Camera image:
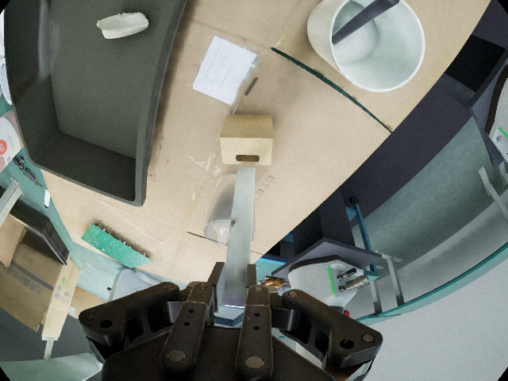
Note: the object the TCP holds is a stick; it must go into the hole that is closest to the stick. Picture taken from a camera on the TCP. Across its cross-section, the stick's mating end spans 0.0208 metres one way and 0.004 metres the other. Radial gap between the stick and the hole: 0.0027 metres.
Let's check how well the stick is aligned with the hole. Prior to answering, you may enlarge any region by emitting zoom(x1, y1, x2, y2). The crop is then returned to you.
zoom(200, 130, 300, 230)
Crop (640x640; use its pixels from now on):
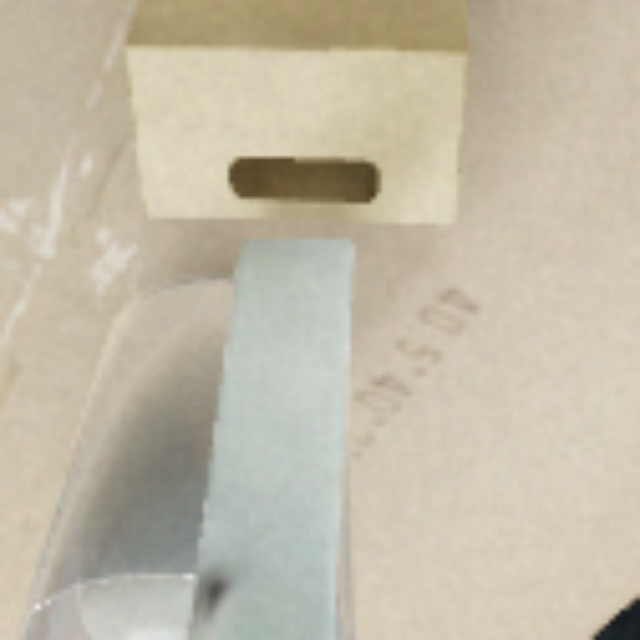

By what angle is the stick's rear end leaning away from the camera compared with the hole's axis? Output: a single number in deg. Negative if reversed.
1

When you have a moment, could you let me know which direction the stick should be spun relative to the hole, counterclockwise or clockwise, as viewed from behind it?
Clockwise

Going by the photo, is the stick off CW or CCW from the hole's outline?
It's off 6° CCW.

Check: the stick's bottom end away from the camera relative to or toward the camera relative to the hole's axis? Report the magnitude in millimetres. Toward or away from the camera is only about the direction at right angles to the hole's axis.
Away, 13.7 mm

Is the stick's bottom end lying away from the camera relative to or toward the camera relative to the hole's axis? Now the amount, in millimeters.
Away, 13.7 mm

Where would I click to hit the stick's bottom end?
(296, 245)

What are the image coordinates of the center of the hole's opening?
(304, 180)

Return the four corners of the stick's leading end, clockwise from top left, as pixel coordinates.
(238, 239), (351, 234), (354, 251), (242, 256)

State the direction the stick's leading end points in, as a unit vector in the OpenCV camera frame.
[0.05, -0.74, 0.68]

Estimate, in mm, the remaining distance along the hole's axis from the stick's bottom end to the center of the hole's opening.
1.5 mm

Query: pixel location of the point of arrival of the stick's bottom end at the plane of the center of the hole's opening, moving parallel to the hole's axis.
(297, 240)

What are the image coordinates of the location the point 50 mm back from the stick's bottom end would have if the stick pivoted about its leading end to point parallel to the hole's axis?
(274, 458)
